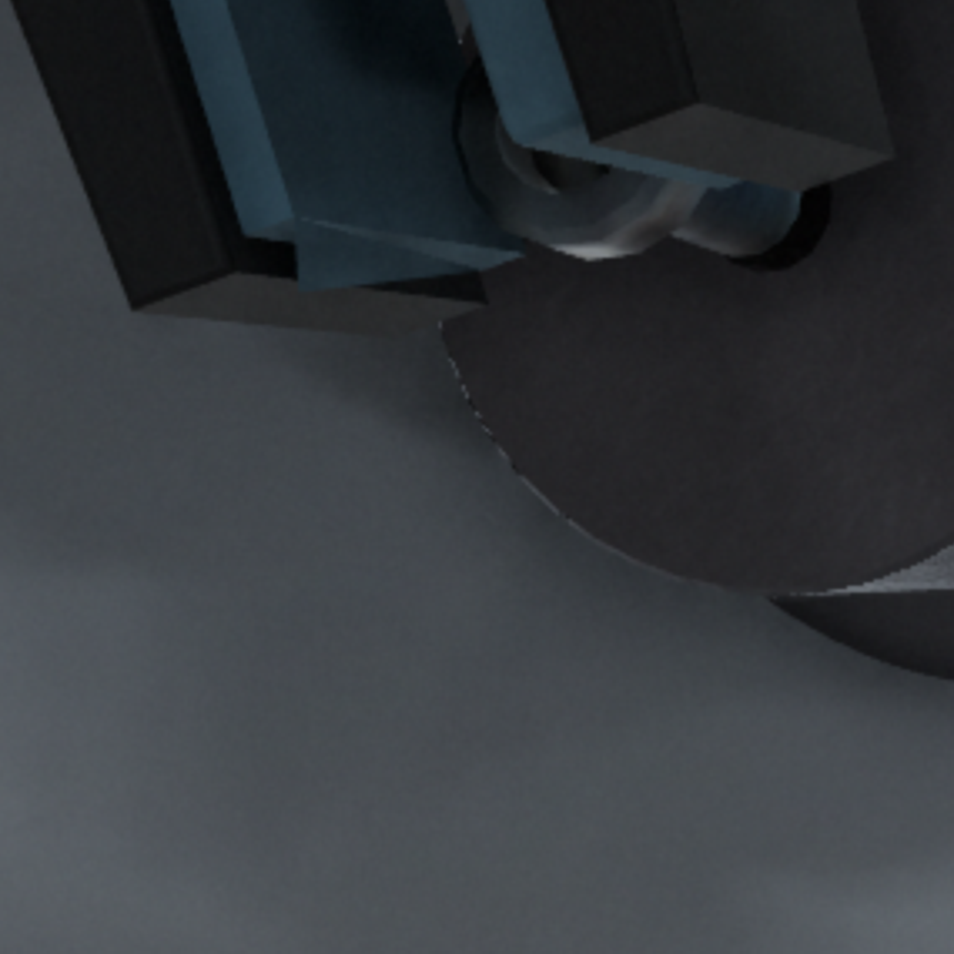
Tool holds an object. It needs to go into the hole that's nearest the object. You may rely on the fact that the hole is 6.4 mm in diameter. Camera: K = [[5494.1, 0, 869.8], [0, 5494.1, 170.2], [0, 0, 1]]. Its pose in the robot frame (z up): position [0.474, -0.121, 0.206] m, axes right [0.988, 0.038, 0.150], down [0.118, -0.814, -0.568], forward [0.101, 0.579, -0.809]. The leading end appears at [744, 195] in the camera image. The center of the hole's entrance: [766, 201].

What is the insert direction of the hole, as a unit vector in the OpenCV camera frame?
[0.40, 0.05, 0.92]
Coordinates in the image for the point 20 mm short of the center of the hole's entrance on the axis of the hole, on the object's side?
[566, 178]
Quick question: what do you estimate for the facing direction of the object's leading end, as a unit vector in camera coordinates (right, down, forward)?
[0.26, 0.11, 0.96]
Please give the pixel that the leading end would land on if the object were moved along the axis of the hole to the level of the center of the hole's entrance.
[765, 198]
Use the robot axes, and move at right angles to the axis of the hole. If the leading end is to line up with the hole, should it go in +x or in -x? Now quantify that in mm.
0.1 mm +x
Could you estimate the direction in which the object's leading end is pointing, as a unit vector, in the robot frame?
[0.36, 0.47, -0.80]
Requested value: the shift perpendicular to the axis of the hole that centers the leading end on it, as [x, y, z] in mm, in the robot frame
[0.1, -0.1, 0.0]
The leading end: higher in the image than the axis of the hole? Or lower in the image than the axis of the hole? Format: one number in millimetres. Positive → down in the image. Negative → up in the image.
-0.1
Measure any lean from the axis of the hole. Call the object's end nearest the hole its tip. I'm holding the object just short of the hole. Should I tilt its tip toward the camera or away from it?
Toward the camera.
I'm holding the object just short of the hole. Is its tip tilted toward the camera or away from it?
Away from the camera.
